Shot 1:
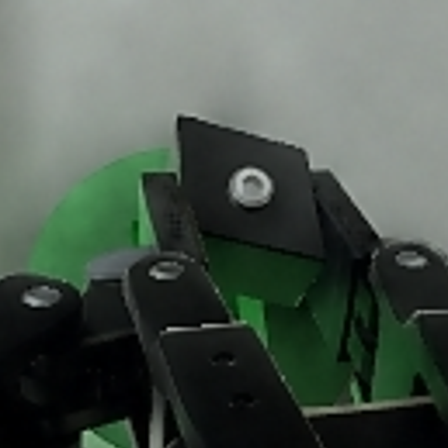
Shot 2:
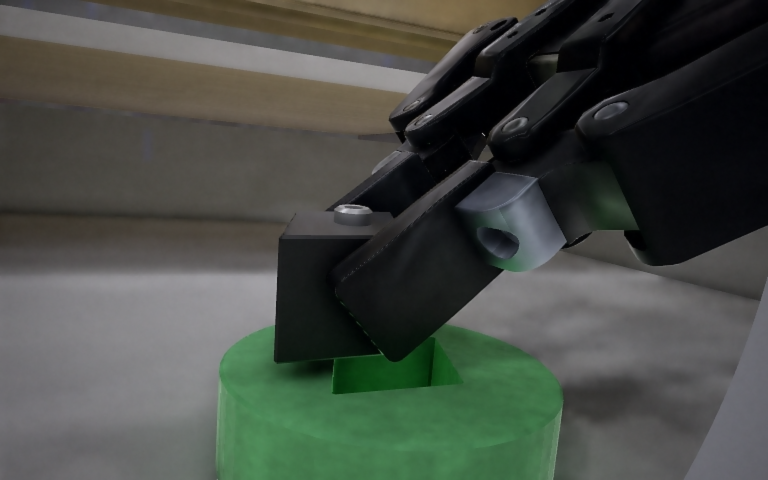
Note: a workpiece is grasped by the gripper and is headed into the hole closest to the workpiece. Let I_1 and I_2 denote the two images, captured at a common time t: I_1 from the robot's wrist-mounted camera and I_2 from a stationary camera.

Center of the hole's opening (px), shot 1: (200, 298)
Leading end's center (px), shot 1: (229, 239)
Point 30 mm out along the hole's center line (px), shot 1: (237, 243)
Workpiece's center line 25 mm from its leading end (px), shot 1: (251, 184)
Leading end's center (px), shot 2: (336, 333)
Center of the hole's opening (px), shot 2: (391, 361)
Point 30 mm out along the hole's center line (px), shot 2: (402, 224)
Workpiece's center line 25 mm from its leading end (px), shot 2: (343, 221)
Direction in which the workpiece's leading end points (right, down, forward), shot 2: [-0.08, 0.97, 0.22]
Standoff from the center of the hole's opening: 4.9 mm
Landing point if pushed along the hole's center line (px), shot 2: (334, 354)
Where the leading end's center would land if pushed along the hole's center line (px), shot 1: (223, 248)
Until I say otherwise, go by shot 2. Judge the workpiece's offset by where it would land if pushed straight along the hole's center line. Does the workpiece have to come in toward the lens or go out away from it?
in
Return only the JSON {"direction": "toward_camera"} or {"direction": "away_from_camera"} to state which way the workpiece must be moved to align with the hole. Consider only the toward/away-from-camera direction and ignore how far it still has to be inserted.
{"direction": "toward_camera"}
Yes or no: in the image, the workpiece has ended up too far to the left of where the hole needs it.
Yes
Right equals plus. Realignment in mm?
12.5 mm
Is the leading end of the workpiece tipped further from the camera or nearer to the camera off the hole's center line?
Further
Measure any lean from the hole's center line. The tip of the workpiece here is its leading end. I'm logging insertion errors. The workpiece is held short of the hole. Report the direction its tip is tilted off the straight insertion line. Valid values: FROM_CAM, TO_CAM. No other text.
FROM_CAM
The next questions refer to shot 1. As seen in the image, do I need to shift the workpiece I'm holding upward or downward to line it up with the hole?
downward
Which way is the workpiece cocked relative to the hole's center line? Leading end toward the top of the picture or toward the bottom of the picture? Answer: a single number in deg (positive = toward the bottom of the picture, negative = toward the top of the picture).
1
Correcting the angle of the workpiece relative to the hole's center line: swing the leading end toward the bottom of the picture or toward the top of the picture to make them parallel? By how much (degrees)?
Up, 1 degree
